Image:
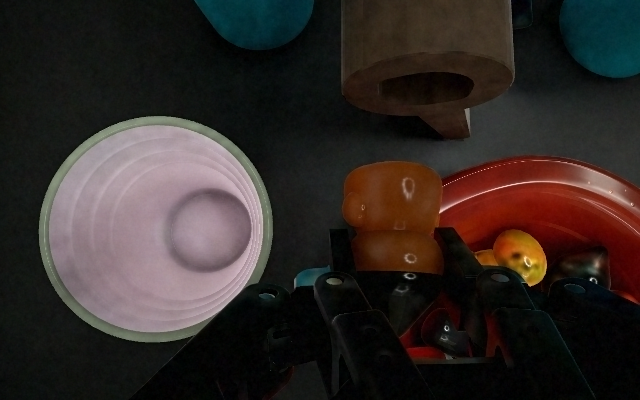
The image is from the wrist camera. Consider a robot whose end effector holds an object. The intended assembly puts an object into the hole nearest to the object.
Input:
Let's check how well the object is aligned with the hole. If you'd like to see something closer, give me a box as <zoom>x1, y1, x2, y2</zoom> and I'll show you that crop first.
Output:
<zoom>200, 20, 570, 390</zoom>
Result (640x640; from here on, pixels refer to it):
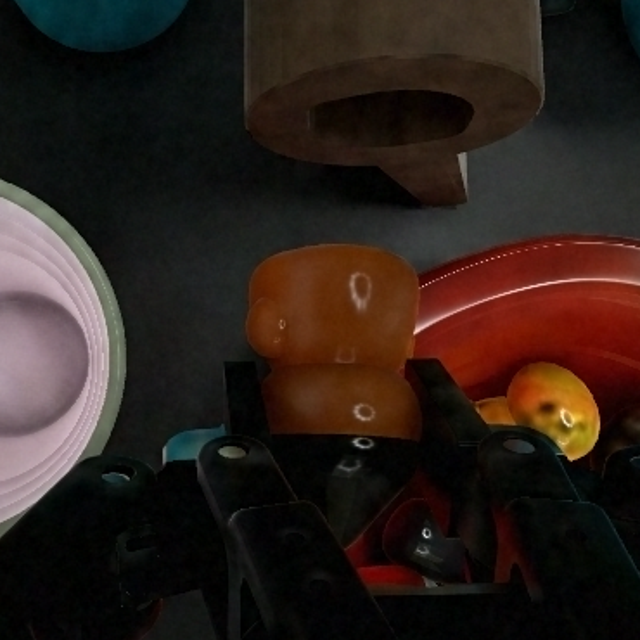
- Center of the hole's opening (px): (388, 121)
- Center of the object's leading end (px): (329, 260)
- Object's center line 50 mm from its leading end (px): (334, 491)
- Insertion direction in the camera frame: [0.01, -0.99, 0.13]
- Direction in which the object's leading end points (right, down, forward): [0.02, -0.97, 0.25]
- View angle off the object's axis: 72 deg
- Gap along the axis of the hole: 34.6 mm
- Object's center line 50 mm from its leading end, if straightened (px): (333, 490)
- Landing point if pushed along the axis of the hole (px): (327, 110)
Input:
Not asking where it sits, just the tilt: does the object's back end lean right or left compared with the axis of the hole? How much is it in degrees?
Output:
Right, 1 deg
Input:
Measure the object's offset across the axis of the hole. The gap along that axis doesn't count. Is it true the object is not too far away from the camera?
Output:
Yes
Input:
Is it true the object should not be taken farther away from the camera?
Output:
No
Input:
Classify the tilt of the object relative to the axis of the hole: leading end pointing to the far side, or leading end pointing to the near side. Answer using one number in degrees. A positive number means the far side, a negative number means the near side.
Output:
+7
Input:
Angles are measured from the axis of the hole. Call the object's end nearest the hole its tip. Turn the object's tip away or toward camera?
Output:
toward
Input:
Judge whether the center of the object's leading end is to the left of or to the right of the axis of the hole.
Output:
Left
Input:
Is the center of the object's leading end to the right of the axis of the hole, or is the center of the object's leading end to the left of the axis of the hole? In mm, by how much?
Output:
Left, 13.8 mm
